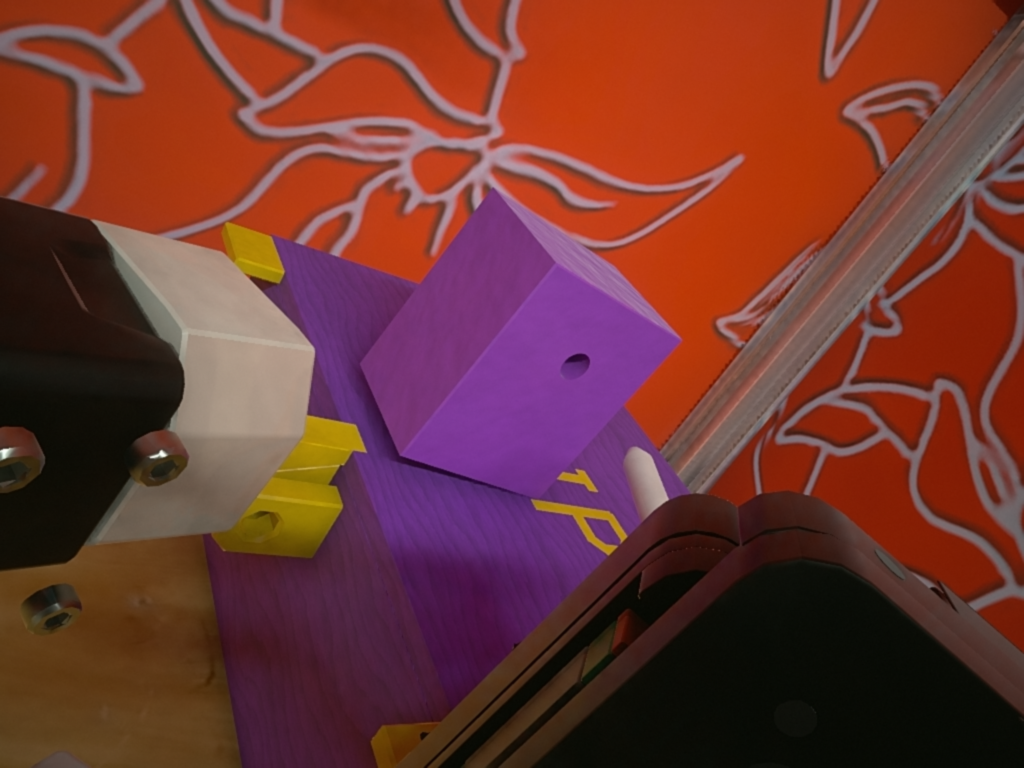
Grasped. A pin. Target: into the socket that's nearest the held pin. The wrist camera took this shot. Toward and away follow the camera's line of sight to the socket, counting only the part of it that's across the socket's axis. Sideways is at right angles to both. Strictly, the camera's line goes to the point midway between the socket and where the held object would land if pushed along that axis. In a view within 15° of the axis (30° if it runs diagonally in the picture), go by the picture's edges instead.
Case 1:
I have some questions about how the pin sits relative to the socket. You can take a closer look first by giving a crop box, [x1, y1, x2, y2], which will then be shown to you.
[530, 290, 770, 530]
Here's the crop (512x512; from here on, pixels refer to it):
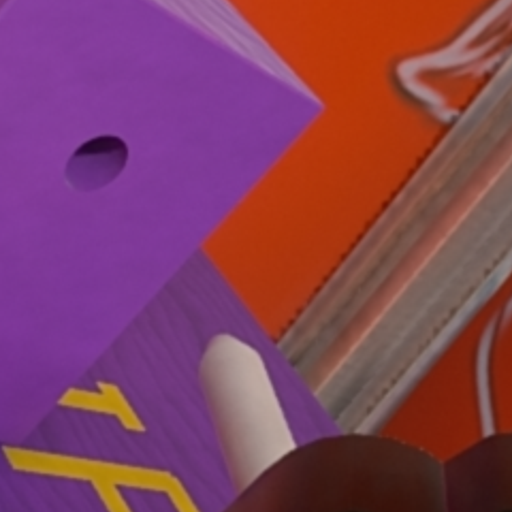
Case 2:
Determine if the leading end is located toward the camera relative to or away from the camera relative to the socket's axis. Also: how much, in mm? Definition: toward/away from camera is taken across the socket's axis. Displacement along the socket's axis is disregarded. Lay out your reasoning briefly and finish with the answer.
Leading end at (221, 346), socket at (96, 163)
Gap along the axis ≈ 30.6 mm
Pushed straight in, it lands at (112, 196)
Its miss has a component of 36.0 px away from the camera
Scale that way ≈ 4.88 px/mm
Offset = 36.0 / 4.88 = 7.4 mm
So: away, 7.4 mm
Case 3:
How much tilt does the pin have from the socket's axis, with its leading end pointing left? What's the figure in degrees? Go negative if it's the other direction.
-9
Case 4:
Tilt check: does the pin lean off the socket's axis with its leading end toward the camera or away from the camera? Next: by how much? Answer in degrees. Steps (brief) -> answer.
If it were straight, the pin would be seen about 55° from end-on
It's seen about 33° from end-on
Its tail end leans 55 - 33 = 22° toward the camera, so its leading end points away from the camera
So: away, 22°
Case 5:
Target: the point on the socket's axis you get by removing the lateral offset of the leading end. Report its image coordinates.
(206, 313)
